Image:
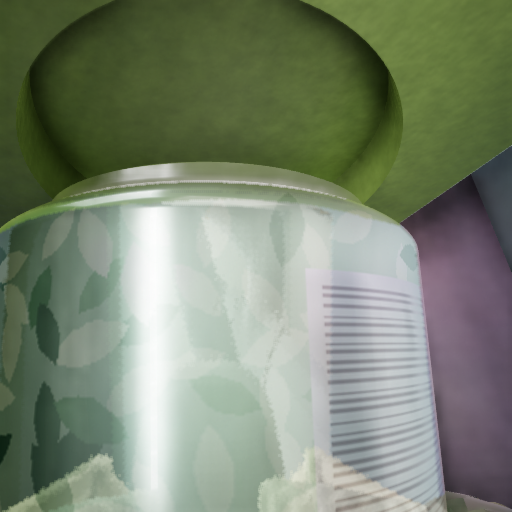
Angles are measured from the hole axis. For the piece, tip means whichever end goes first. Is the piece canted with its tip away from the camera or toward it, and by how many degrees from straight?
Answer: Tip toward the camera, 16°
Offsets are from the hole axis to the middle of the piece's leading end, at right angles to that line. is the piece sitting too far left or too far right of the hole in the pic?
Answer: too far left
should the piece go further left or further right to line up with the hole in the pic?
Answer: further right
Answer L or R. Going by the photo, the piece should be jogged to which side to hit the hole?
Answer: R
